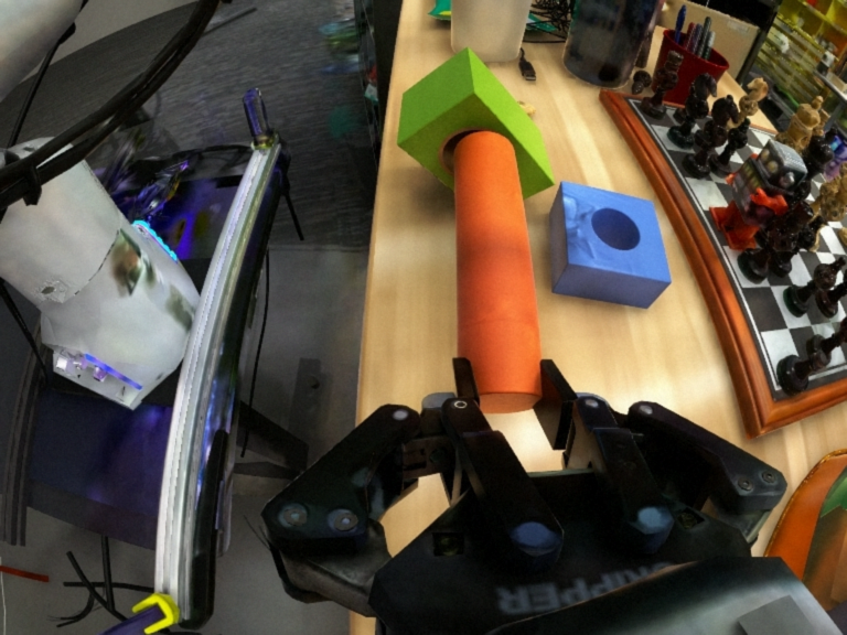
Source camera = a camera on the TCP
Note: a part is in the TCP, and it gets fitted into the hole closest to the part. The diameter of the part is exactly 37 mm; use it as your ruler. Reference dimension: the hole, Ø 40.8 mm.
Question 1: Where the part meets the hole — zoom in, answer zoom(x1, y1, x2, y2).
zoom(350, 90, 640, 380)
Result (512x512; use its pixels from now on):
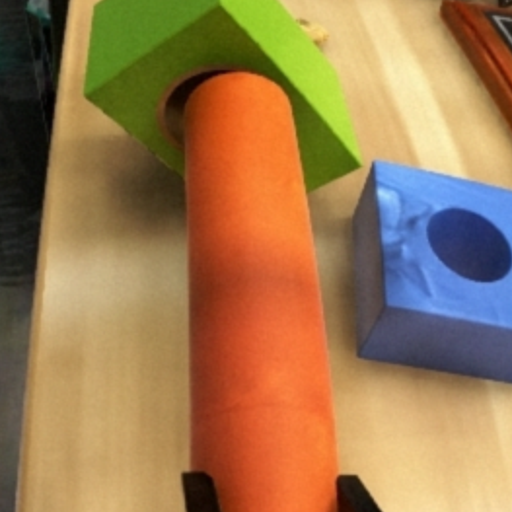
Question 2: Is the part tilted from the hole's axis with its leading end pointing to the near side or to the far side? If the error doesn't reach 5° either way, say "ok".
ok
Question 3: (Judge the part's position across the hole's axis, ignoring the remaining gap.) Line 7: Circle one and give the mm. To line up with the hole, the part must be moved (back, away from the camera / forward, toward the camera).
Back, away from the camera, 5.2 mm
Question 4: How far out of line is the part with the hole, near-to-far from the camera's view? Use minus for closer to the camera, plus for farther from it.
-5.2 mm
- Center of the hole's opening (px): (221, 115)
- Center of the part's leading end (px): (237, 113)
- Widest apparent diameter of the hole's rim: 115 px
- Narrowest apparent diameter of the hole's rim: 87 px
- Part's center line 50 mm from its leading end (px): (248, 221)
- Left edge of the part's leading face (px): (183, 118)
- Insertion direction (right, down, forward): [0.02, -0.89, 0.46]
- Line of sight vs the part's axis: 41°
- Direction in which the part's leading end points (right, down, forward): [0.03, -0.90, 0.44]
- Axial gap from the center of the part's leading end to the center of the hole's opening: 5.8 mm
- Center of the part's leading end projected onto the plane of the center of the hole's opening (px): (236, 103)
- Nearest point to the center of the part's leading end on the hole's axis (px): (222, 125)
